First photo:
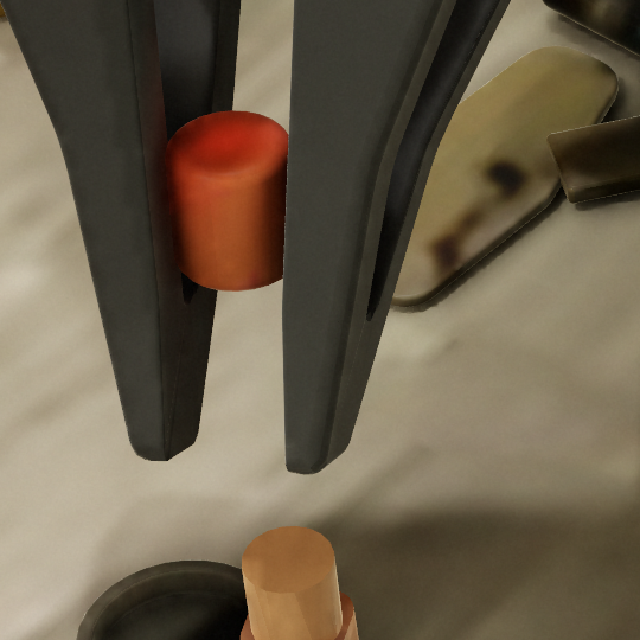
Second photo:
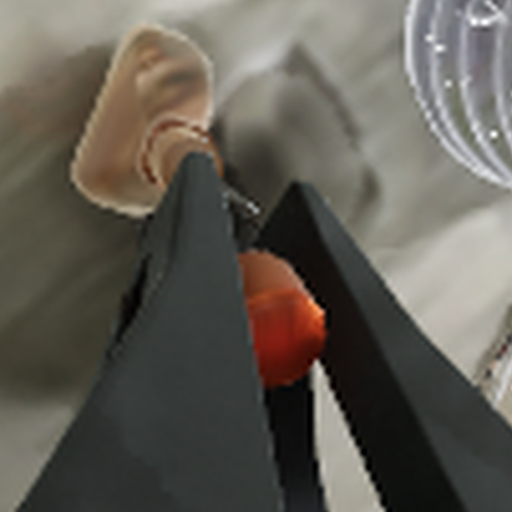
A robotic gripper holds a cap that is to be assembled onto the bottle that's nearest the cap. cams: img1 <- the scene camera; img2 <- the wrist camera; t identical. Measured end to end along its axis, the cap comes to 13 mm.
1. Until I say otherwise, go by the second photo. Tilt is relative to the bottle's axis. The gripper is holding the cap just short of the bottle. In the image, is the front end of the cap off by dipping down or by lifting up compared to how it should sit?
up
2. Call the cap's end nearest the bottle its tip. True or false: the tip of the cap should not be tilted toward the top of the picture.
True
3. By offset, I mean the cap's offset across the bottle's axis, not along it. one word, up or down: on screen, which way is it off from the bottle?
down
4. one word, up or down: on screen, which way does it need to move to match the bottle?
up
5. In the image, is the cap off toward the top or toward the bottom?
Bottom
